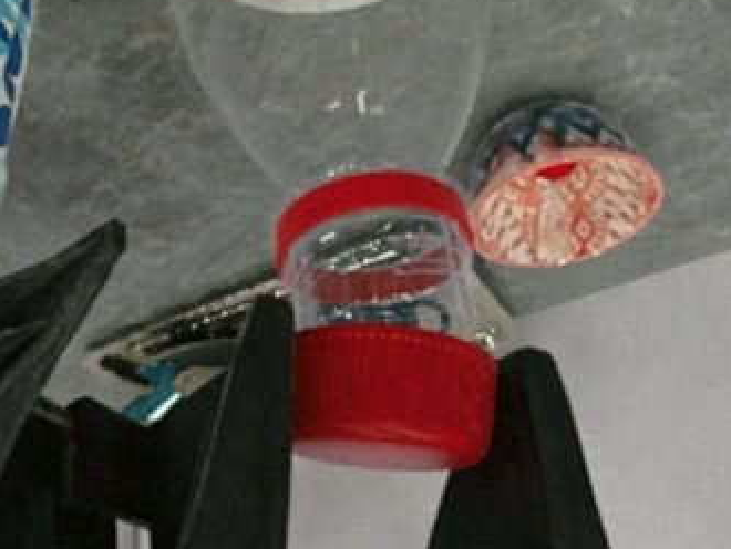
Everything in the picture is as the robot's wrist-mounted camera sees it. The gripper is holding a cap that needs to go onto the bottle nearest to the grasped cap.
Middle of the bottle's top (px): (388, 336)
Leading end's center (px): (385, 360)
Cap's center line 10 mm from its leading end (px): (379, 436)
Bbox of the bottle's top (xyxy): [299, 296, 476, 369]
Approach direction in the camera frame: [-0.12, -0.93, 0.35]
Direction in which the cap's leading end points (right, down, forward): [0.09, -0.96, 0.26]
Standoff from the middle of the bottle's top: 4.1 mm

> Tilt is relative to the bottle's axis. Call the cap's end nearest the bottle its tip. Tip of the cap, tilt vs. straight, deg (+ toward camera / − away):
4°

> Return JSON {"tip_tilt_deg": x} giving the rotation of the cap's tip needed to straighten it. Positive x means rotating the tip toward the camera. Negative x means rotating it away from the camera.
{"tip_tilt_deg": -4}

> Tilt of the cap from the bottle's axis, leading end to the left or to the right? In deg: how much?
Right, 12°

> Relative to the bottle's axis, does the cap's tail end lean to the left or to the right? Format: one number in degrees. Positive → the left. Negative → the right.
+12
